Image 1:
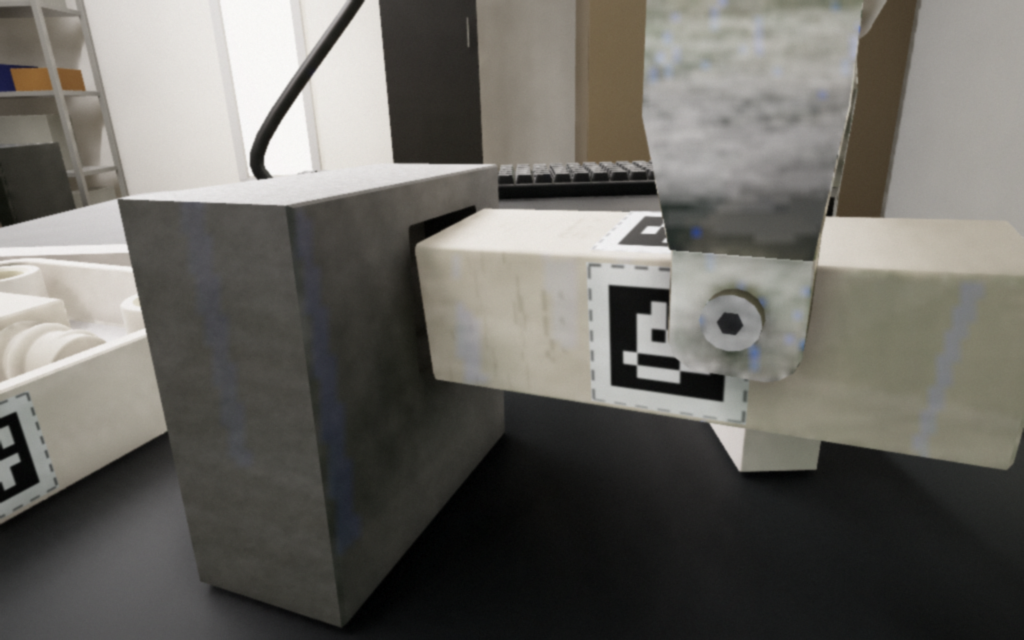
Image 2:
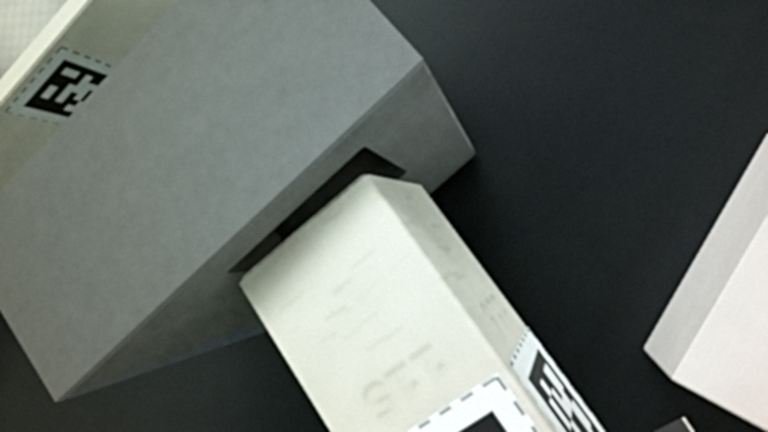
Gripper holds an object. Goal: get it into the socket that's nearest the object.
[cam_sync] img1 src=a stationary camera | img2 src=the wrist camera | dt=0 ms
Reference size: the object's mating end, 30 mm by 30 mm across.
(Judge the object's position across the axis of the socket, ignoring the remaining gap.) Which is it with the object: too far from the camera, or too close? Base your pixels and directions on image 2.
Too far from the camera, 1.1 mm.

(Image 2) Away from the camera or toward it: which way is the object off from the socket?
away

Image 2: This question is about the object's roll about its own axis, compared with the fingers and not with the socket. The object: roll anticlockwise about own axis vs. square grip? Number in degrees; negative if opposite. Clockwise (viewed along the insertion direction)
6

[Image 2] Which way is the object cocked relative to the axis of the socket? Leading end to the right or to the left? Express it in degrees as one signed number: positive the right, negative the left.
4

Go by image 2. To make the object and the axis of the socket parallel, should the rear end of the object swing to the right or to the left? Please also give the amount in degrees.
4 degrees right

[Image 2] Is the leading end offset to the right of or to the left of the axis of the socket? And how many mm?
0.0 mm

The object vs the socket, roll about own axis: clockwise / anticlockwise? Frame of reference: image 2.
Anticlockwise

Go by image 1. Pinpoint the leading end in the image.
(458, 290)

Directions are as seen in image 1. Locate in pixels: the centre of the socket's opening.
(449, 284)

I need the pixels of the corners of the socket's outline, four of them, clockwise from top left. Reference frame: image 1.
(408, 226), (475, 204), (480, 328), (419, 374)

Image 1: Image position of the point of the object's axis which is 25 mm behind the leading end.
(563, 299)

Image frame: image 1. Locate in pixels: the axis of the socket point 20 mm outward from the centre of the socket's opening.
(533, 291)

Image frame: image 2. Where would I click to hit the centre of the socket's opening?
(327, 216)

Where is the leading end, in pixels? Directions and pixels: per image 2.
(336, 227)

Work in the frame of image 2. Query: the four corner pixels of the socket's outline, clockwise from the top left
(225, 273), (364, 145), (407, 171), (302, 265)

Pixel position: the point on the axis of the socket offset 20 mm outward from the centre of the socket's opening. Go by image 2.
(394, 299)

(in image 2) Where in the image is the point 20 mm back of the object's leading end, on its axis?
(397, 315)

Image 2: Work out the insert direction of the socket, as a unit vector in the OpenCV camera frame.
[-0.62, -0.76, 0.20]

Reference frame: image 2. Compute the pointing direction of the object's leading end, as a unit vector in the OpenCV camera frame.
[-0.57, -0.80, 0.21]

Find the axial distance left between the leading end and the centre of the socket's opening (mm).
2.5

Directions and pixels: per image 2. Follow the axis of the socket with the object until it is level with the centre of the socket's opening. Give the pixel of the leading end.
(328, 217)

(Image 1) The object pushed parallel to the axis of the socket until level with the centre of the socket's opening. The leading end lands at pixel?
(448, 289)
